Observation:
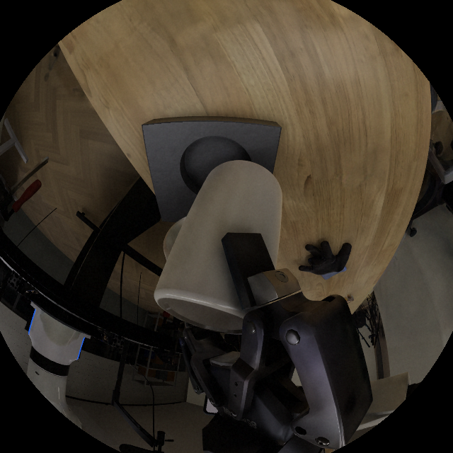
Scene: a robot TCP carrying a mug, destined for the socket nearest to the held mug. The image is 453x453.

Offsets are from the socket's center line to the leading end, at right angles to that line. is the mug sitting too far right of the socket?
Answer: yes
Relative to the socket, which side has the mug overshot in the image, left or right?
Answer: Right
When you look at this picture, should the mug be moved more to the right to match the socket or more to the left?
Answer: left
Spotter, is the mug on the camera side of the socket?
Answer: No
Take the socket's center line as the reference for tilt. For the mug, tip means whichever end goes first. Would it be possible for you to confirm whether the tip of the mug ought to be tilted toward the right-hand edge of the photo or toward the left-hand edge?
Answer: It ought to be tilted toward the left-hand edge.
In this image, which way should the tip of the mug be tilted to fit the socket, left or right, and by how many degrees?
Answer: Left, 9 degrees
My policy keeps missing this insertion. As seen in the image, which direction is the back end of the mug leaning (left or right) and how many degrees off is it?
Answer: Left, 9 degrees
